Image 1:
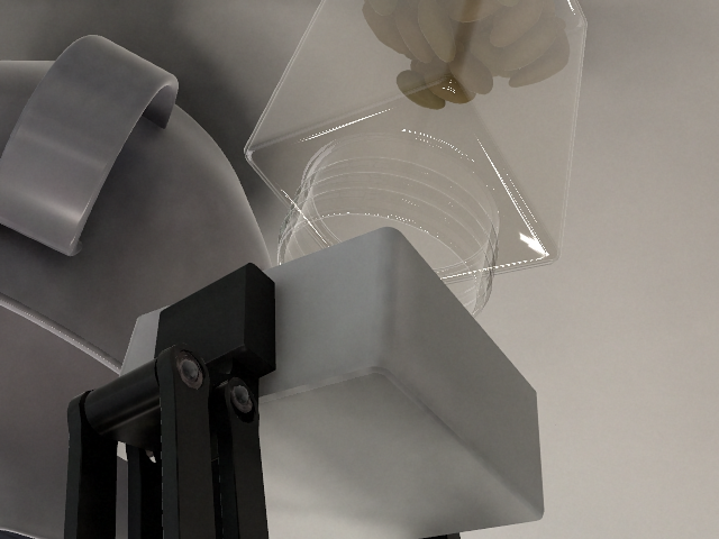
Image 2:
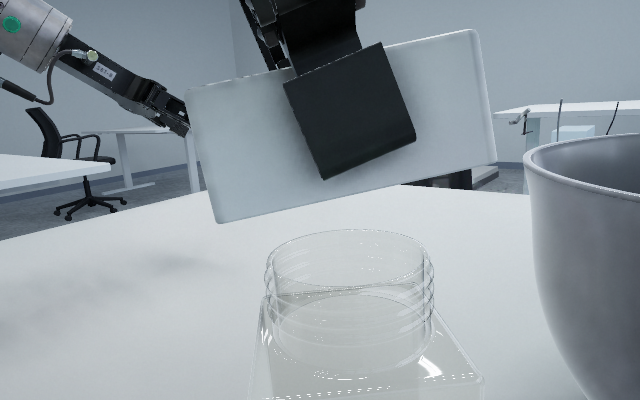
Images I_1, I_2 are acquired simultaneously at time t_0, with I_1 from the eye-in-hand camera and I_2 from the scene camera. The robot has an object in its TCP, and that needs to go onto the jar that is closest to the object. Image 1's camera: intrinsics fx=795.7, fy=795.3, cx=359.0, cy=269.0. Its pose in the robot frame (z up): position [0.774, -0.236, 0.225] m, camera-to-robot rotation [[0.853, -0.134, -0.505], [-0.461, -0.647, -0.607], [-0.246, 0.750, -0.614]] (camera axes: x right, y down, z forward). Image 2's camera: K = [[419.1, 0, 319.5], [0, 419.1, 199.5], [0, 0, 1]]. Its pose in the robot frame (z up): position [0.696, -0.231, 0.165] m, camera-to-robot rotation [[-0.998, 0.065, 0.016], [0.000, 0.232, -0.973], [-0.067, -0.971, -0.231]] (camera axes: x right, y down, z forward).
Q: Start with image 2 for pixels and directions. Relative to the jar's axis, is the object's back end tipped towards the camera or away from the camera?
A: away
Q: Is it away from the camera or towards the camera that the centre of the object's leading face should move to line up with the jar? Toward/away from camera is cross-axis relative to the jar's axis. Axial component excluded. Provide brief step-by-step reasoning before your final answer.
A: Image 2: leading end at (342, 180), jar at (346, 253)
Image 1: leading end at (342, 357), jar at (377, 285)
Let g be the gap along the axis, d the offset away from image 2's camera, and s the offset to the right in image 2
s ≈ 0.0 mm
In image 2 it looks 19.0 mm out along the axis: 0.93 g + 0.36 d = 19.0
In image 1 it looks -2.5 mm across the axis (right is positive): 0.58 d - 0.82 s = -2.5
Solving: g = 22.1 mm, d = -4.3 mm
=> away
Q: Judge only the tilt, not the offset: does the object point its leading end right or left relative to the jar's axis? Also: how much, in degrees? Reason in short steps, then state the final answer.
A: Leading end at (342, 180)
10 mm back along its center line: (334, 142)
If it were straight, that would be at (340, 141)
The difference has a component of 5.8 px left
At about 3.92 px/mm, that's 5.8 / 3.92 = 1.5 mm
Its back end leans asin(1.5 / 10) = 9° that way, so its leading end points right
=> 9° right
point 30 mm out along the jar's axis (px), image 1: (341, 405)
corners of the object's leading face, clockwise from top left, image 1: (131, 317), (393, 221), (540, 395), (308, 448)
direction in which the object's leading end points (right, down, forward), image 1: [0.08, -0.77, 0.63]
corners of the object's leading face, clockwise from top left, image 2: (246, 190), (417, 153), (502, 161), (213, 226)
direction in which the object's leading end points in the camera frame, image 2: [0.21, 0.97, 0.15]
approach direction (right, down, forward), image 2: [0.07, 0.97, 0.23]
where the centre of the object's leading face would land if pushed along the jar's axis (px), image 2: (347, 259)
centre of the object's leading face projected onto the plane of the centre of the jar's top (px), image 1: (369, 272)
